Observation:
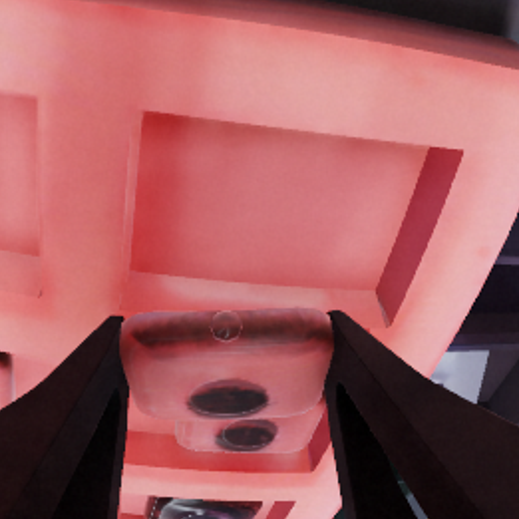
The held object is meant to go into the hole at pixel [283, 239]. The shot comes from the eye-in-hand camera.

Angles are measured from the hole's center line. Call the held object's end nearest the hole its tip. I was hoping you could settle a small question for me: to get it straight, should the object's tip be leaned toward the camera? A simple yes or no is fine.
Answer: No

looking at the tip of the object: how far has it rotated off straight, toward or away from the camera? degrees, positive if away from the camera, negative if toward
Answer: -9°

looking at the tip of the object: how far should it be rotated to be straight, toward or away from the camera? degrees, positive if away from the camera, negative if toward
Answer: +9°

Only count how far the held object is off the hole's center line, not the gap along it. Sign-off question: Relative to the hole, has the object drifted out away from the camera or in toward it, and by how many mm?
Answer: Out away from the camera, 23.4 mm

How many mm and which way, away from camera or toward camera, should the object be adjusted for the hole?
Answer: 23.4 mm toward the camera.

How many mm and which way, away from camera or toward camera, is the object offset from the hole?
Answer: 23.4 mm away from the camera.

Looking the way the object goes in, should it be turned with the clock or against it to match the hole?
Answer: With it

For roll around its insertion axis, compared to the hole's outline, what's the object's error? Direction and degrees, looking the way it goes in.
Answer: Counterclockwise 10°

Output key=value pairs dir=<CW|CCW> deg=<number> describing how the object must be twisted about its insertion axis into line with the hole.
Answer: dir=CW deg=10

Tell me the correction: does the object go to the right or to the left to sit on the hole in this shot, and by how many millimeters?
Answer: To the right, 13.6 millimeters

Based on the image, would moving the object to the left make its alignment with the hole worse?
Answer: Yes
